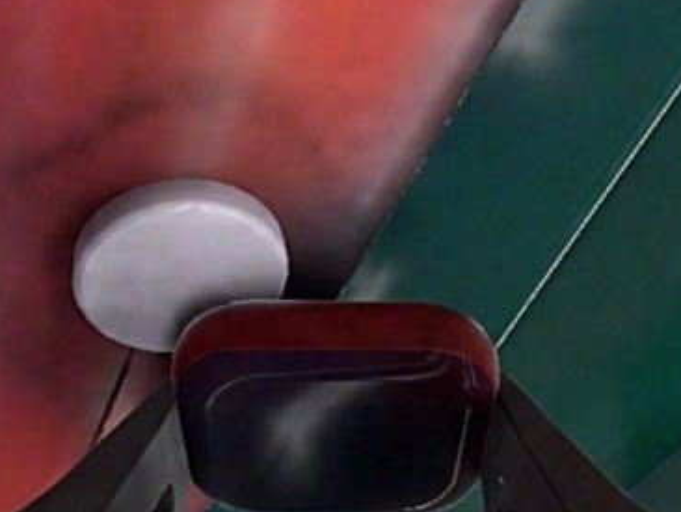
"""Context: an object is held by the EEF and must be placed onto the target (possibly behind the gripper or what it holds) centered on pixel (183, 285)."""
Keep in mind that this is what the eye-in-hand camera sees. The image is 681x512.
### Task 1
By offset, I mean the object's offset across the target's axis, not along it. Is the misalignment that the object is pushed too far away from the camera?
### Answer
Yes
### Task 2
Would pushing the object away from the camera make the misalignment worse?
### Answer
Yes
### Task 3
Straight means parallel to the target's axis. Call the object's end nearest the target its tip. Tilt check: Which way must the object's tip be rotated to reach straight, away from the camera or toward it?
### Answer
The tip must be rotated 2° toward the camera.
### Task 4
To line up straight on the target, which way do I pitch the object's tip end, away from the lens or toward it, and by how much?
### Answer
Toward the lens, 2°
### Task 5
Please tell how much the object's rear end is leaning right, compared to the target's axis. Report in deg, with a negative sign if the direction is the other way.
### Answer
-11
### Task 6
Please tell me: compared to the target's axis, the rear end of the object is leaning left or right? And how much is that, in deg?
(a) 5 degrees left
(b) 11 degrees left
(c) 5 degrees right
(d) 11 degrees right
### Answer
b
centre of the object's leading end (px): [333, 377]
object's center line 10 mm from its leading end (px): [334, 438]
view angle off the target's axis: 47 degrees
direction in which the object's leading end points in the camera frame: [0.02, -0.58, 0.81]
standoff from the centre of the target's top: 7.4 mm
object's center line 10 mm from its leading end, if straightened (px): [348, 438]
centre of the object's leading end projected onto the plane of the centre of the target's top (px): [324, 338]
